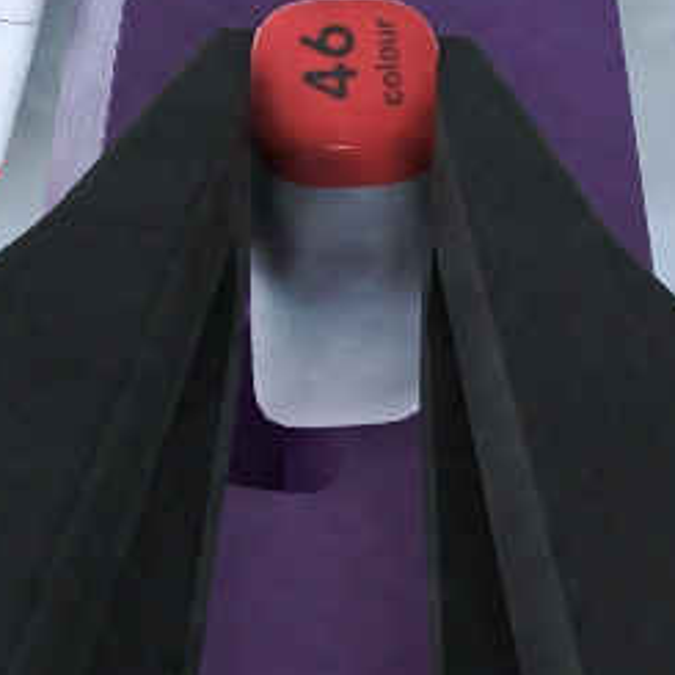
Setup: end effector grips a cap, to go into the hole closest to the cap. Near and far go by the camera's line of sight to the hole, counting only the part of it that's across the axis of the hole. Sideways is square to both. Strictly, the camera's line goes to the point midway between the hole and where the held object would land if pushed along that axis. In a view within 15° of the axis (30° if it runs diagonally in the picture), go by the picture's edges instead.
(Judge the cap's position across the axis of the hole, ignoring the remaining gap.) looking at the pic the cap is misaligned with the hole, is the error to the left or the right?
to the right
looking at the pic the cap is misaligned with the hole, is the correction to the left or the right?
to the left
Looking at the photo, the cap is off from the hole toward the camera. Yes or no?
No
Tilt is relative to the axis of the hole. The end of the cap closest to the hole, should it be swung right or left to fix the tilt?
It should be swung left.
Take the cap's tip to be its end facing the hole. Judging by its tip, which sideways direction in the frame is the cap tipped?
Right
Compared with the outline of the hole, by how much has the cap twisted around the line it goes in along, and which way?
Anticlockwise, 4.6°.
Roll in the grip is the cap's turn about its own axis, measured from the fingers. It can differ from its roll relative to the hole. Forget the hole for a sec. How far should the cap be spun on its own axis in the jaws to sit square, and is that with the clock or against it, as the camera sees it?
6.4 degrees with the clock
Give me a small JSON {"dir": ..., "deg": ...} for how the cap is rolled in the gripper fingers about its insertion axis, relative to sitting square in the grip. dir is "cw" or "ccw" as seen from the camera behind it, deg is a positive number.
{"dir": "ccw", "deg": 6.4}
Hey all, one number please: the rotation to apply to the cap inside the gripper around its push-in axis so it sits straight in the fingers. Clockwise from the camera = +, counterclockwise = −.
6.4°
